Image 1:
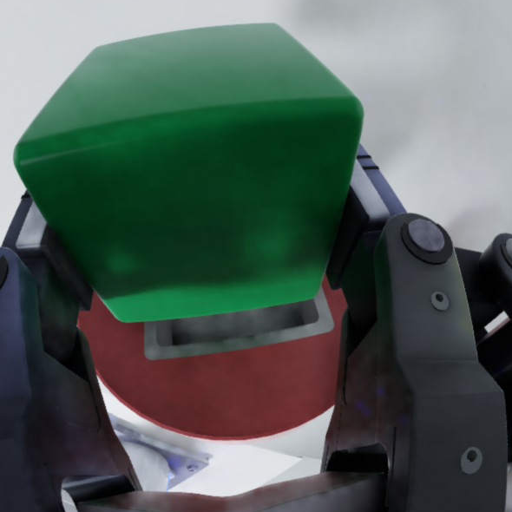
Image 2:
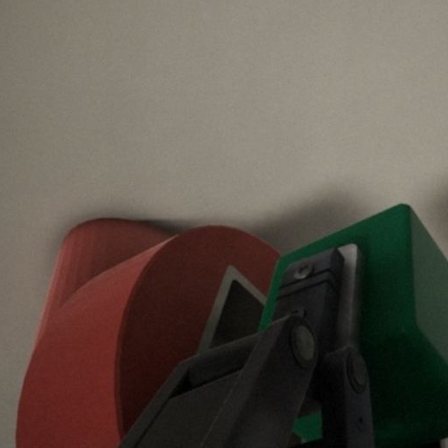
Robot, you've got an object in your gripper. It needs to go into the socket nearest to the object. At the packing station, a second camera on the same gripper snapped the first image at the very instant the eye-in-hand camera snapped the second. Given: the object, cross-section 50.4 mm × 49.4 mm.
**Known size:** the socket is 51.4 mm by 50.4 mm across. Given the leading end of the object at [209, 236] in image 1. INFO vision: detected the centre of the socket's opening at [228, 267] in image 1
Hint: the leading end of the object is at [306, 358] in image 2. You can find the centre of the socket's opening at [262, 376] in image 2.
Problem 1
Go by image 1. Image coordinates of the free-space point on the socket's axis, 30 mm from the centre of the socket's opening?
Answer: [219, 204]

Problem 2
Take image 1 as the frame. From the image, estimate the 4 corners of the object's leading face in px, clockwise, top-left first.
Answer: [134, 189], [276, 171], [319, 300], [118, 325]

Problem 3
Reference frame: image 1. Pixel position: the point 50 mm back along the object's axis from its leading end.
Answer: [181, 58]

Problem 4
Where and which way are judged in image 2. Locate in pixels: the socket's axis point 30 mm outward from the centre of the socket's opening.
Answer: [336, 348]

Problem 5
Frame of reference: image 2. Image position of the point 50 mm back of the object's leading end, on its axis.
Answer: [446, 305]

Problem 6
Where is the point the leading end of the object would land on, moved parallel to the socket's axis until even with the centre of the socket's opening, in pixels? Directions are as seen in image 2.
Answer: [253, 379]

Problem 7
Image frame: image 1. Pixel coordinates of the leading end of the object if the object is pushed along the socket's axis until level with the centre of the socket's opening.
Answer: [217, 277]

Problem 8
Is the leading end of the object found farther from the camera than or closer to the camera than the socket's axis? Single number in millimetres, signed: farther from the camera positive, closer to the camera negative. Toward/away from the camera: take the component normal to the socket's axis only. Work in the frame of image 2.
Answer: -5.1

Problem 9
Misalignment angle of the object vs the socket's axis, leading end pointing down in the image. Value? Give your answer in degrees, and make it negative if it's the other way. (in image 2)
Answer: -0.5
